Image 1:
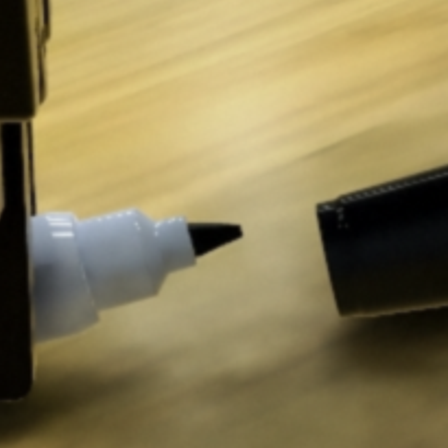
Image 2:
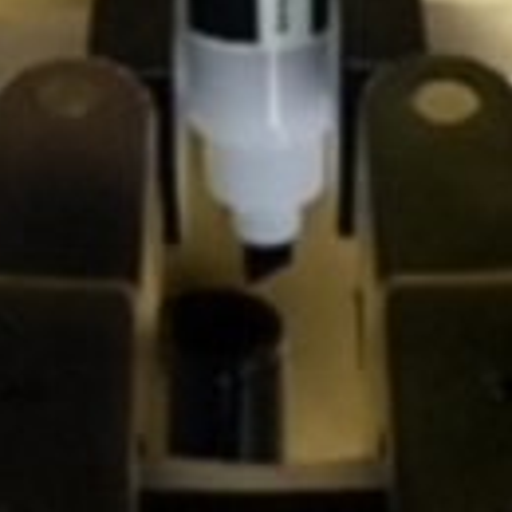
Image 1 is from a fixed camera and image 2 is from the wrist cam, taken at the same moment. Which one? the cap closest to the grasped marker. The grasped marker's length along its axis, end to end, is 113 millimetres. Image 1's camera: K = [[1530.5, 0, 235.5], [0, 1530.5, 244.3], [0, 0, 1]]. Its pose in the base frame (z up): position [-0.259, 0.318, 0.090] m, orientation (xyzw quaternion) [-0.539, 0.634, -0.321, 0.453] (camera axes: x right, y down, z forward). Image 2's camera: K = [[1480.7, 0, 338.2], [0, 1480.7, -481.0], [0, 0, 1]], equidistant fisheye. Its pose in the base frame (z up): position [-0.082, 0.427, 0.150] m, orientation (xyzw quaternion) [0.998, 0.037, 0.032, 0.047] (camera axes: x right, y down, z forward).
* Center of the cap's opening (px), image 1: [327, 261]
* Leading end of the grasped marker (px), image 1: [241, 228]
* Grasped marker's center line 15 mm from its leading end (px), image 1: [129, 257]
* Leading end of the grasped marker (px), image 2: [260, 280]
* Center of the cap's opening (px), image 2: [218, 322]
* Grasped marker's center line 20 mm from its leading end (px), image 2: [255, 122]
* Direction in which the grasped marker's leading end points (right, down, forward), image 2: [0.01, 1.00, 0.09]
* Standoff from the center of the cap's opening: 10.1 mm
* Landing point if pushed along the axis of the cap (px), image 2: [255, 351]
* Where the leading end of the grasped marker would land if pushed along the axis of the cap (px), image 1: [317, 212]
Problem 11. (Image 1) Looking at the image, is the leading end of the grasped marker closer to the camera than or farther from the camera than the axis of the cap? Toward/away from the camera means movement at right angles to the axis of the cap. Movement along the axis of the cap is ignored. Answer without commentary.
Farther
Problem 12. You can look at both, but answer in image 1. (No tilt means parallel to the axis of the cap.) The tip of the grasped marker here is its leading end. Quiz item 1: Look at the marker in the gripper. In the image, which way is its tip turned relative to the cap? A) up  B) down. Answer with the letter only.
A
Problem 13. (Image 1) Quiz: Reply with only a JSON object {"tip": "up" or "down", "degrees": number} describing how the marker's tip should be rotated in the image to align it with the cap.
{"tip": "down", "degrees": 2.3}
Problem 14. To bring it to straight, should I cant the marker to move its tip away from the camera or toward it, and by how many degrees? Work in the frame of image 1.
Tip toward the camera, 4.3°
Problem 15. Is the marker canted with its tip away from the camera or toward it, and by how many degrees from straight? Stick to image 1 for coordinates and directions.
Tip away from the camera, 4.3°
